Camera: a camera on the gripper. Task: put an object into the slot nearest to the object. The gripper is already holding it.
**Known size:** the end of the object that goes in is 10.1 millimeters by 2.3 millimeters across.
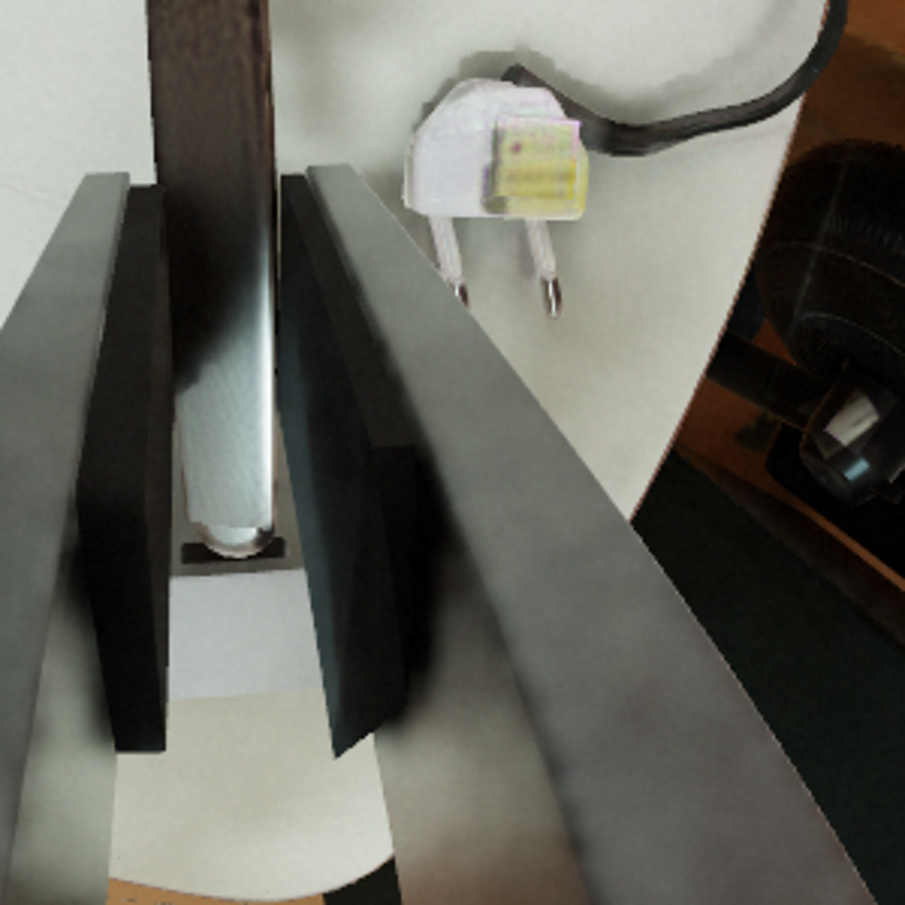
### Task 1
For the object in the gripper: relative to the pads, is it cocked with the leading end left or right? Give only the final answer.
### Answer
right
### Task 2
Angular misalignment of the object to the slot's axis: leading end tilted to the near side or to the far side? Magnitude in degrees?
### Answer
near side, 1 degree
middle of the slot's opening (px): (233, 550)
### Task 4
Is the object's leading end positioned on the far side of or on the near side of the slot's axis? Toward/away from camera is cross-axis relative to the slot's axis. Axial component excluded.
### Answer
near side
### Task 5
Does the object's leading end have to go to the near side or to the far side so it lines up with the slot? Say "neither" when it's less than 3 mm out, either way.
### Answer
far side
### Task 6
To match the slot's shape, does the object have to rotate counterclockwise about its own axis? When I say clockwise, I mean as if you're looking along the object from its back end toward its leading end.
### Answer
yes
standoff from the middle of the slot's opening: 2.8 mm
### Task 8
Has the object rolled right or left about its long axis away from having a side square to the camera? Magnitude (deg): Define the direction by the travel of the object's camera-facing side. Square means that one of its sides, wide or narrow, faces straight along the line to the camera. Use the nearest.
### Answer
left, 17 degrees
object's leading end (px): (233, 556)
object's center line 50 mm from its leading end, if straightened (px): (211, 76)
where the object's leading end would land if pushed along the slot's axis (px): (234, 576)
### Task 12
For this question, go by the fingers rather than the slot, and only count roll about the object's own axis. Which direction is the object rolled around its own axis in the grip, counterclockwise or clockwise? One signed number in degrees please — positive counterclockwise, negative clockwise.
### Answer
-18
